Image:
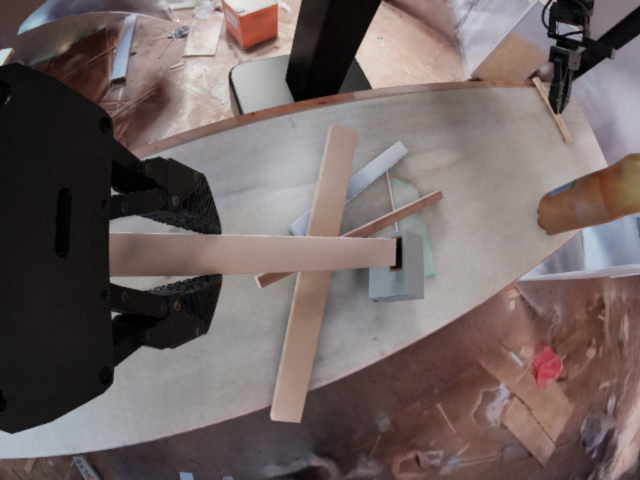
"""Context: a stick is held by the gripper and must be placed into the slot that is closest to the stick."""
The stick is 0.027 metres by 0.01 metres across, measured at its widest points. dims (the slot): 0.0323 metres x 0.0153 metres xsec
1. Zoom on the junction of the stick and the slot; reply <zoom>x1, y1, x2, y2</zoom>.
<zoom>310, 170, 450, 310</zoom>
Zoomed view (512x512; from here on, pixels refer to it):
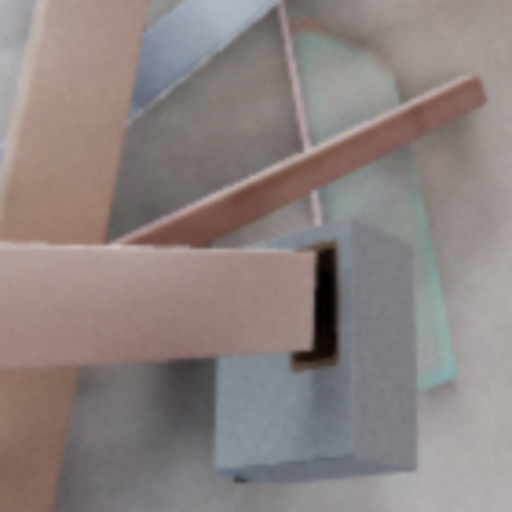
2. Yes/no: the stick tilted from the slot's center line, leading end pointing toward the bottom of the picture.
No
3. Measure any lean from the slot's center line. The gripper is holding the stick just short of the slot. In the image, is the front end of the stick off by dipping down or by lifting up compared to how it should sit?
up
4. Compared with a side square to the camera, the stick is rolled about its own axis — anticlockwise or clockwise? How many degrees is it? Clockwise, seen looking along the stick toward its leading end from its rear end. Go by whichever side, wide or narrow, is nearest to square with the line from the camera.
4° clockwise
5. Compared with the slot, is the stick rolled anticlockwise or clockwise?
Clockwise
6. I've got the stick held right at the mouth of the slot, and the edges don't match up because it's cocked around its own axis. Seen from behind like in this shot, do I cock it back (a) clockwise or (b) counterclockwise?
b
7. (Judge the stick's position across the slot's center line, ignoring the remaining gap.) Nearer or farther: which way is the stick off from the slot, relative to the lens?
Nearer
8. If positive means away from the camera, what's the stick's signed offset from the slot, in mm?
-6.5 mm
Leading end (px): (300, 300)
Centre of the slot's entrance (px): (314, 305)
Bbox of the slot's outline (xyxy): [293, 246, 336, 364]
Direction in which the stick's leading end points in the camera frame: [0.82, 0.01, 0.58]
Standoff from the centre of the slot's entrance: 13.9 mm
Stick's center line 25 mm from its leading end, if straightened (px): (240, 279)
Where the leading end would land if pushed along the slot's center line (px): (330, 311)
